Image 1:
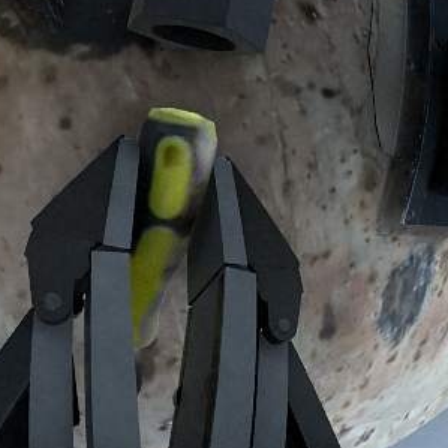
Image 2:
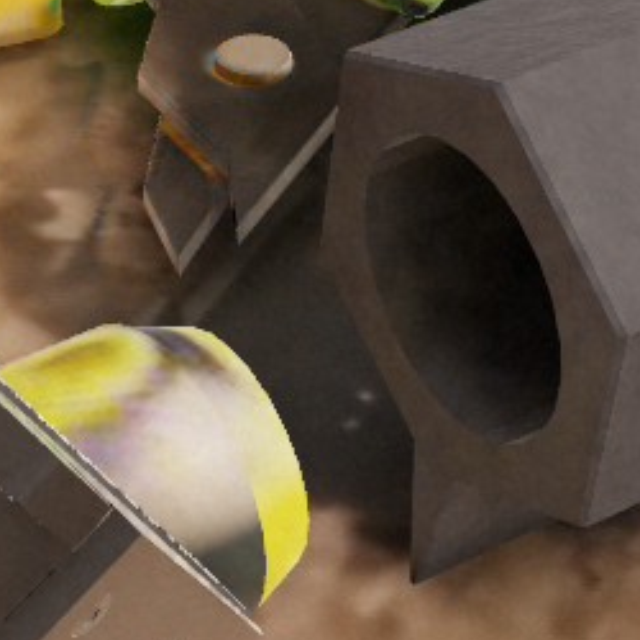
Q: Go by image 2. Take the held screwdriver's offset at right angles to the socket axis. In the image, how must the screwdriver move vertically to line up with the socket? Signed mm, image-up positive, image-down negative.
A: +4.2 mm
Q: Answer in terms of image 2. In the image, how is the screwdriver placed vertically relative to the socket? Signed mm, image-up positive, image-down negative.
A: -4.2 mm
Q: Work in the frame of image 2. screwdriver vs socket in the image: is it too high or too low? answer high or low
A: low
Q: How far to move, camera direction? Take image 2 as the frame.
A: 0.7 mm toward the camera.
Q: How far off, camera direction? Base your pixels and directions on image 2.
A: 0.7 mm too far from the camera.
